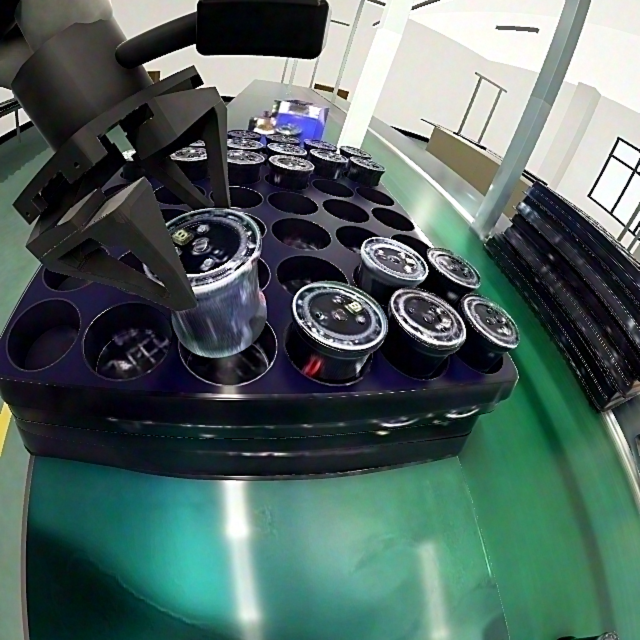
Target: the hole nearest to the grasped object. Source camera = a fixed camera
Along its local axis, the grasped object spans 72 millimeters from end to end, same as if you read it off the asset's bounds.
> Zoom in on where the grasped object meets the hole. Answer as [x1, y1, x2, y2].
[70, 170, 320, 420]
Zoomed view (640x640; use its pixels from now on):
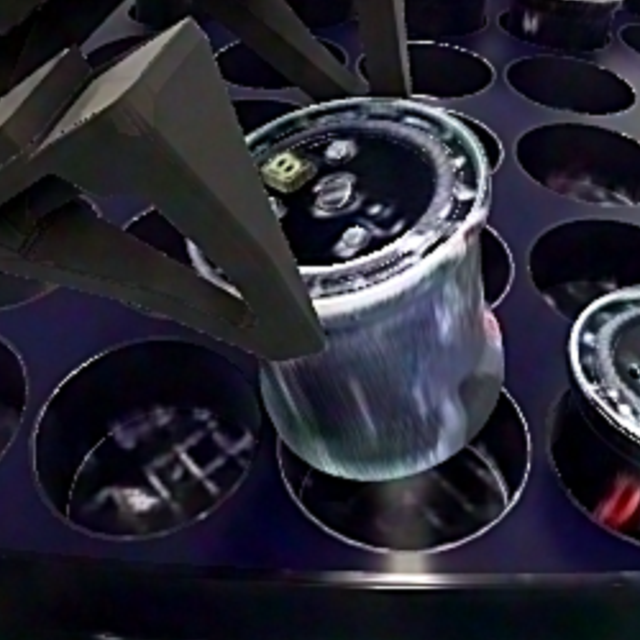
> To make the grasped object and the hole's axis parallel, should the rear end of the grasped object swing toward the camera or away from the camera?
away
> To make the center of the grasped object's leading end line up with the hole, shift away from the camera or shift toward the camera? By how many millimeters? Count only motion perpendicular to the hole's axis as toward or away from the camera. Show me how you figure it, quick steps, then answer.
Leading end at [384, 376], hole at [403, 440]
Gap along the axis ≈ 10.2 mm
Pushed straight in, it lands at [384, 399]
Its miss has a component of 40.3 px away from the camera
Scale that way ≈ 2.58 px/mm
Offset = 40.3 / 2.58 = 15.6 mm
Final answer: 15.6 mm toward
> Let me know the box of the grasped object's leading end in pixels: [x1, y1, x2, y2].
[271, 288, 503, 482]
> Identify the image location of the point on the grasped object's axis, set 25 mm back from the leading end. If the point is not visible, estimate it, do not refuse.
[368, 320]
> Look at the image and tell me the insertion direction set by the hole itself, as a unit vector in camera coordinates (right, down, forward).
[-0.23, 0.68, 0.69]
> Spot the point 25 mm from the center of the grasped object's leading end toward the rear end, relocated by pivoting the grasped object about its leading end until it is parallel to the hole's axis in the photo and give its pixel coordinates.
[385, 312]
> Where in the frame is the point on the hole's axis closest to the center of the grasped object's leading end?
[403, 417]
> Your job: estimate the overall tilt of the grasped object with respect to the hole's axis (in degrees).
12
